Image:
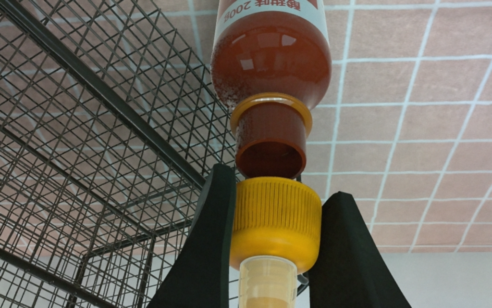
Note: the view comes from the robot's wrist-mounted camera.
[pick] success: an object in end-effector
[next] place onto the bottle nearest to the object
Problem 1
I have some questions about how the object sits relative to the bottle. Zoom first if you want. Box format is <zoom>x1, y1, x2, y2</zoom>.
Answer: <zoom>140, 18, 430, 308</zoom>
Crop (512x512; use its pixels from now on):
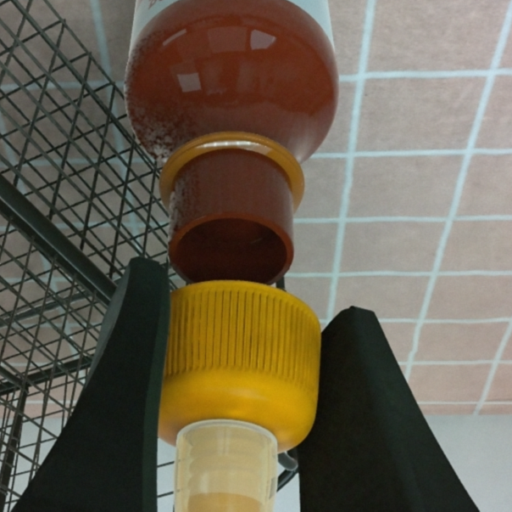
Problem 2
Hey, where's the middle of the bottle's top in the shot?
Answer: [230, 256]
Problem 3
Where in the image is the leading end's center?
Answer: [232, 327]
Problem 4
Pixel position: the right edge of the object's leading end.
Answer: [320, 331]
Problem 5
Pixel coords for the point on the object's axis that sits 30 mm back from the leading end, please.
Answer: [225, 488]
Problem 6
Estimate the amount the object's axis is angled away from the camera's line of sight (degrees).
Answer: 59°
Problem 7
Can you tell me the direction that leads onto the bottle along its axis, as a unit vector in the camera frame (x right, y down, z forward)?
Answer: [0.04, -0.75, 0.67]
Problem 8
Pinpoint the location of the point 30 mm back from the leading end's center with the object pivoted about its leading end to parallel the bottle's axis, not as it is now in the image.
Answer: [232, 482]
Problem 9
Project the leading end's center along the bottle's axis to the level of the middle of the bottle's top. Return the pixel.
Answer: [232, 276]
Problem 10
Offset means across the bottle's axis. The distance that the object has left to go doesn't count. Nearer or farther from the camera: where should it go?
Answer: nearer
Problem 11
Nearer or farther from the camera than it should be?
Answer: farther
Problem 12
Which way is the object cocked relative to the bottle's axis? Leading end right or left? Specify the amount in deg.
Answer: Right, 2°
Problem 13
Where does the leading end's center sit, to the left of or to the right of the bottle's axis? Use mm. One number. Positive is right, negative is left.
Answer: +0.3
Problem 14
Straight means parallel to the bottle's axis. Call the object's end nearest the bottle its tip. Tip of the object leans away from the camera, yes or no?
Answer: No
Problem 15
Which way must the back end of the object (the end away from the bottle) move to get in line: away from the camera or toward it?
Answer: Toward it
